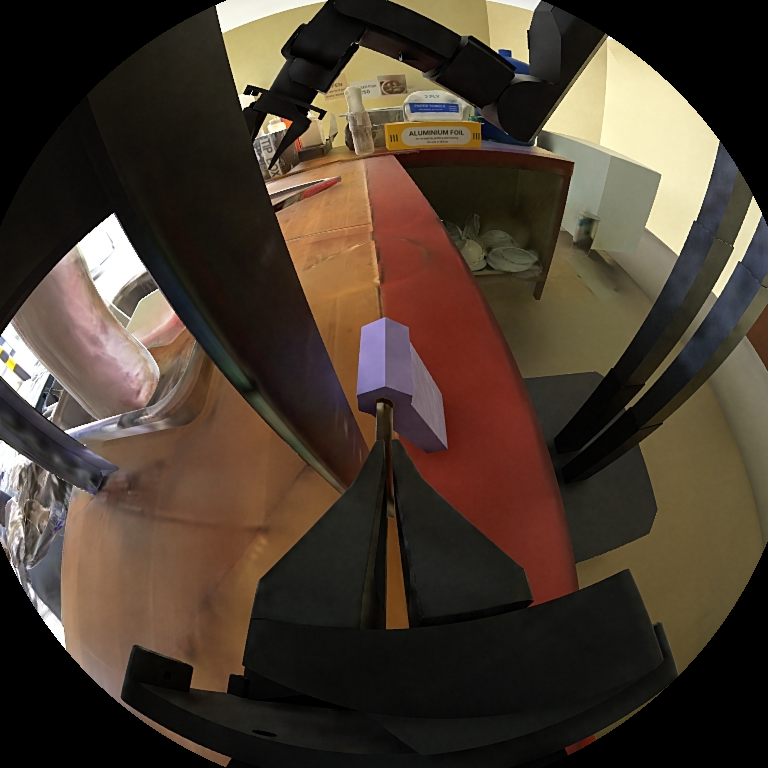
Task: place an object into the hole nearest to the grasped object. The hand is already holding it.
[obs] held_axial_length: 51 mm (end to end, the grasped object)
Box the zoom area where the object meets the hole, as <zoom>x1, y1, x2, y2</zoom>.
<zoom>350, 370, 450, 470</zoom>
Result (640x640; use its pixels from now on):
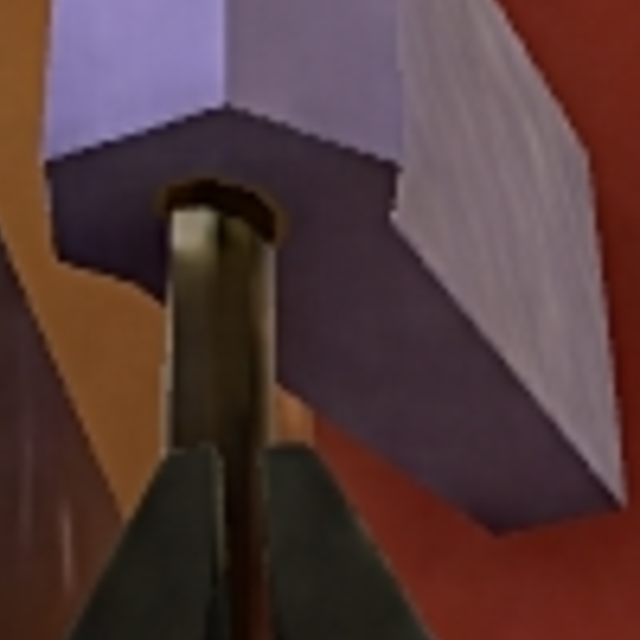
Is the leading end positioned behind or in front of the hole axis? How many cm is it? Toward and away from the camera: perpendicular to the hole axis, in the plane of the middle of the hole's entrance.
Behind, 0.21 cm
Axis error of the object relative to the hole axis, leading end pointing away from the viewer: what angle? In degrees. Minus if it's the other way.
2
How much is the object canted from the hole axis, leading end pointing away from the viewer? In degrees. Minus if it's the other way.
2
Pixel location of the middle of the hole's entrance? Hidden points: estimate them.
[222, 215]
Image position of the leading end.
[220, 233]
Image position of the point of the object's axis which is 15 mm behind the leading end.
[220, 422]
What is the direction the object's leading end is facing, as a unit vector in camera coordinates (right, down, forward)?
[0.00, -0.80, 0.60]
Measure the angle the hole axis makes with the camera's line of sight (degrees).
59 deg
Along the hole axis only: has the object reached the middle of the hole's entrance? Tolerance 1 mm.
Yes
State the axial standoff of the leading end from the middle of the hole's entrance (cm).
0.02 cm
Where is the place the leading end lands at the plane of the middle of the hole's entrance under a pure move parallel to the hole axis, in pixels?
[220, 230]
